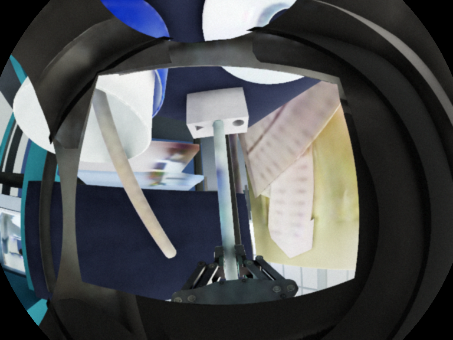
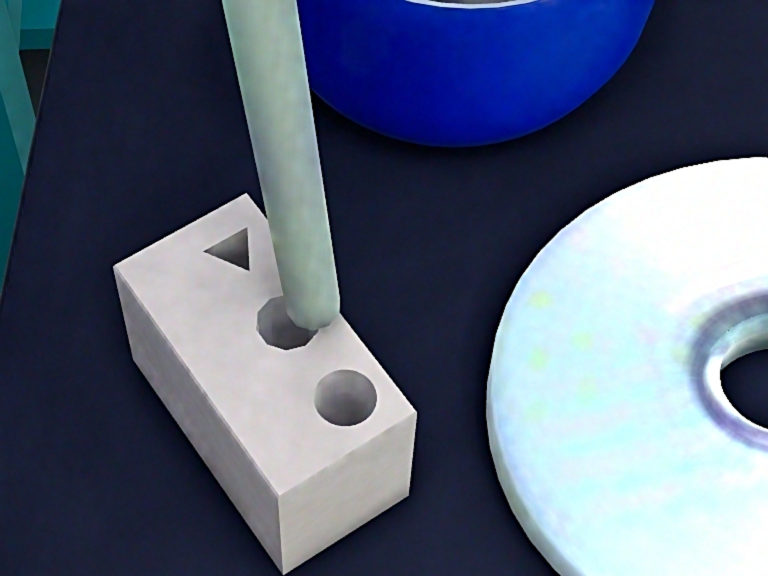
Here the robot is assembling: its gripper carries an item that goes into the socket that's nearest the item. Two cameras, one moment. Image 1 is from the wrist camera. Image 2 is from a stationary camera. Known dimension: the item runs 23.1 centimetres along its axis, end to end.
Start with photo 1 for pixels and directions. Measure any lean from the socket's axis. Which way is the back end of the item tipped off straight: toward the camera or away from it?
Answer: The back end is tipped away from the camera.
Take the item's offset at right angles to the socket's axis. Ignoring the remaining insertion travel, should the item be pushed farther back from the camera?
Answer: Yes.
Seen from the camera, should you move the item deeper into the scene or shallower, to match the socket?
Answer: Deeper
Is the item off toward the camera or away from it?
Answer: toward
